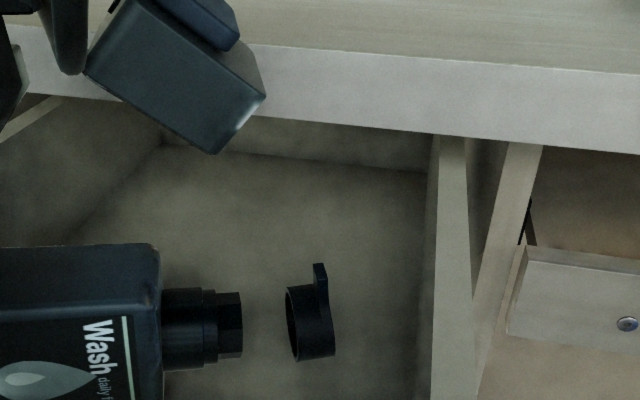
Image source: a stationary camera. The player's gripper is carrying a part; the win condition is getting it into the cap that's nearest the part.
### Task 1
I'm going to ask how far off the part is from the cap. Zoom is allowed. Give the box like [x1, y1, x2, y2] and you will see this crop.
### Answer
[0, 20, 380, 400]
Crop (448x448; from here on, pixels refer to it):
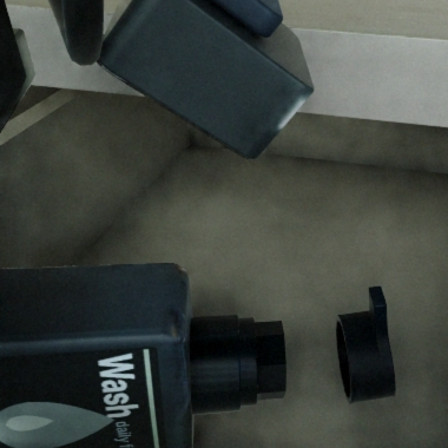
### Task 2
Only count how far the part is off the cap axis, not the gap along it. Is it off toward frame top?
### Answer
Yes
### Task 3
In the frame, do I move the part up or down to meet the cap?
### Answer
down
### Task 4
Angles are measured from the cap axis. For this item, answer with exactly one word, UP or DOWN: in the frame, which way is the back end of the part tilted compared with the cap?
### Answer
UP
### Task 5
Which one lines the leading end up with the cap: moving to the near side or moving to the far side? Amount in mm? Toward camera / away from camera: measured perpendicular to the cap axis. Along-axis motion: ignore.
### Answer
Can't tell exactly from this view: probably between 0 mm and 14 mm to the far side. A closer look or another angle would help.
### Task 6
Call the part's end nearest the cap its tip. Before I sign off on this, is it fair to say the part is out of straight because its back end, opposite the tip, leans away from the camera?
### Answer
No
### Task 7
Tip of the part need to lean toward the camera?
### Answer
Yes
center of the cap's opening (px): (343, 359)
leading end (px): (282, 359)
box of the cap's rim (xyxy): [336, 320, 350, 398]
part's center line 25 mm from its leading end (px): (204, 364)
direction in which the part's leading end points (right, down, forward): [0.97, -0.02, 0.23]
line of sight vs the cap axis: 83.3°
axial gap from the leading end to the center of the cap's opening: 21 mm
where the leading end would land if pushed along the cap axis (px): (344, 349)
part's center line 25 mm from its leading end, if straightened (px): (205, 371)
